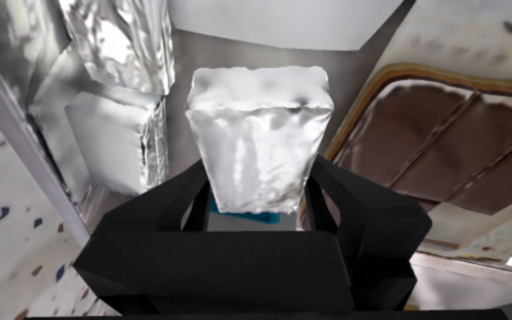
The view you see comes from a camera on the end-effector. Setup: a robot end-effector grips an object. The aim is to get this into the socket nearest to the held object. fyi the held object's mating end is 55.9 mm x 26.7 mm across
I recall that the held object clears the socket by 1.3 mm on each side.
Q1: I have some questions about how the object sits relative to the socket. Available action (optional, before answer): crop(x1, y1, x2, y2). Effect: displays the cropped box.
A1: crop(120, 20, 420, 320)
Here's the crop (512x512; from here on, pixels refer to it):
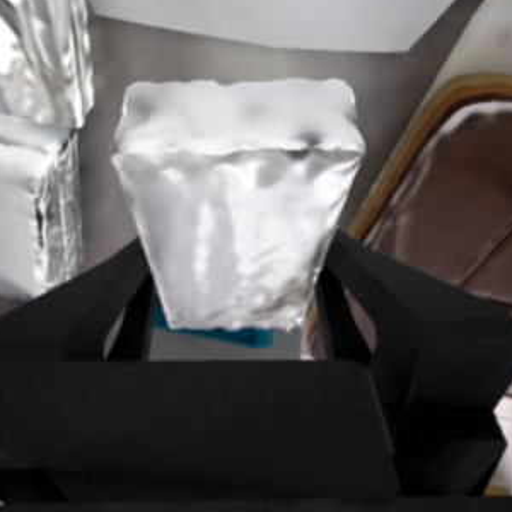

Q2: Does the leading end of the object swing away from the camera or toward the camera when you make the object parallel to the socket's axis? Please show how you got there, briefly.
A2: Leading end at (234,304)
50 mm back along its center line: (236,242)
If it were straight, that would be at (263,225)
The difference has a component of 21.5 px toward the camera
At about 2.1 px/mm, that's 21.5 / 2.1 = 10.2 mm
Its back end leans asin(10.2 / 50) = 12° that way, so its leading end points away from the camera
So: Toward

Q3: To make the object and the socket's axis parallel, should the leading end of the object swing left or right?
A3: Left

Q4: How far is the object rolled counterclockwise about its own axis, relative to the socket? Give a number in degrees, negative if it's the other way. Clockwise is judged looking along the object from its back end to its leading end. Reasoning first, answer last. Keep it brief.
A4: Across its leading end, its midline runs from (171,304) to (297,305)
Matched to the socket, that would run from (172,297) to (297,312)
So it's rolled about 7° counterclockwise
So: 7

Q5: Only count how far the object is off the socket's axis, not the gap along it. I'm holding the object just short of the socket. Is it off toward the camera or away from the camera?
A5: It's off toward the camera.

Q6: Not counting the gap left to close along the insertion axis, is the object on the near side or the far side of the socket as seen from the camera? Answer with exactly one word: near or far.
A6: near

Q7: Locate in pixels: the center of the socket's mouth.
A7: (208,308)

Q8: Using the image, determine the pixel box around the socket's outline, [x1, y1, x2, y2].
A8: [141, 273, 268, 347]

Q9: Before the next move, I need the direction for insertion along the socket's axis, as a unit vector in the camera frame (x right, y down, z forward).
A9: [-0.19, 0.66, 0.73]

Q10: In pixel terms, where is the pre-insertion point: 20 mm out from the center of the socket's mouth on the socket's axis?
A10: (215,284)

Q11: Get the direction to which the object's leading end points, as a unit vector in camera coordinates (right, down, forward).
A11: [0.00, 0.54, 0.84]

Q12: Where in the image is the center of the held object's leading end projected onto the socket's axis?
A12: (217,279)

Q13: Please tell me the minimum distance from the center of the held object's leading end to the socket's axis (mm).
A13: 14.9 mm
